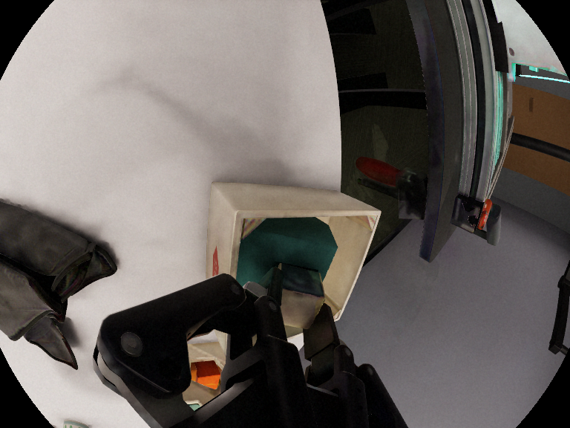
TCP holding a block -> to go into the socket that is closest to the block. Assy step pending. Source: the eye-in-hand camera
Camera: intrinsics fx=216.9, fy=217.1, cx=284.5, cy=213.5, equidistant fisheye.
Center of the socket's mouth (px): (290, 282)
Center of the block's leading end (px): (293, 284)
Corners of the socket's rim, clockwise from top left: (273, 260), (318, 269), (305, 301), (264, 294)
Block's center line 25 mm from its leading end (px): (294, 308)
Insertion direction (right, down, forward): [-0.01, -0.38, 0.92]
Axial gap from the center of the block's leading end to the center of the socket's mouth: 4.2 mm
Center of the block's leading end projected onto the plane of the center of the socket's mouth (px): (293, 280)
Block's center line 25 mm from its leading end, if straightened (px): (295, 310)
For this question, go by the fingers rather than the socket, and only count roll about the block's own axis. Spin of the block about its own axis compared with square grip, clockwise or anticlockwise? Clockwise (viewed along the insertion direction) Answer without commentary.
Anticlockwise
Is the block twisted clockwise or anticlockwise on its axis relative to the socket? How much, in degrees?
Clockwise, 2°
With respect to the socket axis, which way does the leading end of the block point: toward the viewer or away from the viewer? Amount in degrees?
Away, 5°
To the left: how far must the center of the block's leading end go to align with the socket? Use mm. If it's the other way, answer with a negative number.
+2.3
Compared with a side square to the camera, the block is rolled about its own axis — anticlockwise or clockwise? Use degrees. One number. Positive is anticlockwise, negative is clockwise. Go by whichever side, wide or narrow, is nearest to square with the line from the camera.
-20
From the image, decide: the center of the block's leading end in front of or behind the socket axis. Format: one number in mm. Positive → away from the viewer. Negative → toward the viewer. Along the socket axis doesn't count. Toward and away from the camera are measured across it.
-2.2
